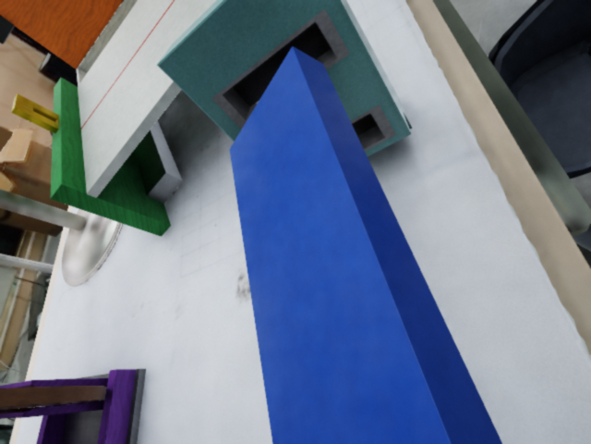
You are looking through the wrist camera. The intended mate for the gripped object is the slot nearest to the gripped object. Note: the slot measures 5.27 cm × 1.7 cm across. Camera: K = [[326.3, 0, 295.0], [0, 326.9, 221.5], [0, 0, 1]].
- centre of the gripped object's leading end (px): [272, 110]
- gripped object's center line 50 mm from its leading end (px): [300, 211]
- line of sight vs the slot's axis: 24°
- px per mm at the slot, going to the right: 2.2
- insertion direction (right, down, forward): [0.02, -0.74, 0.67]
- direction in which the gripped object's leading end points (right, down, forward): [-0.21, -0.81, 0.55]
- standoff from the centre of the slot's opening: 28.7 mm
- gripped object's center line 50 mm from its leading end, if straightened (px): [259, 198]
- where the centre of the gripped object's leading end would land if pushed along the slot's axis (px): [276, 77]

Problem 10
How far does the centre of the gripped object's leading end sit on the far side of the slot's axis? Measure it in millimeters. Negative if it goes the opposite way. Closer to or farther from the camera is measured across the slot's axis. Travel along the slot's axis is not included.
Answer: +0.3

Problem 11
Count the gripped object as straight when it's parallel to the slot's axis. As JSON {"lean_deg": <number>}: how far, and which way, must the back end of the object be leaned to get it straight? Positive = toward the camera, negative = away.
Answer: {"lean_deg": 6}

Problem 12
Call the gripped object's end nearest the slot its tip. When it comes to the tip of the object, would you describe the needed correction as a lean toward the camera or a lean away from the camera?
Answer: Away

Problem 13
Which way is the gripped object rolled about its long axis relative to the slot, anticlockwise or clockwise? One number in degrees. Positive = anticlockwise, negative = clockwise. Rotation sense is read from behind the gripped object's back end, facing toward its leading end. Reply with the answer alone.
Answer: +21

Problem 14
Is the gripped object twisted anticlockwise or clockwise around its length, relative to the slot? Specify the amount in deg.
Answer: anticlockwise, 21°

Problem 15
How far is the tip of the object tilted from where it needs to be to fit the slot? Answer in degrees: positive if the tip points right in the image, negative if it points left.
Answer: -15°
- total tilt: 16°
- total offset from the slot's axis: 0.3 mm
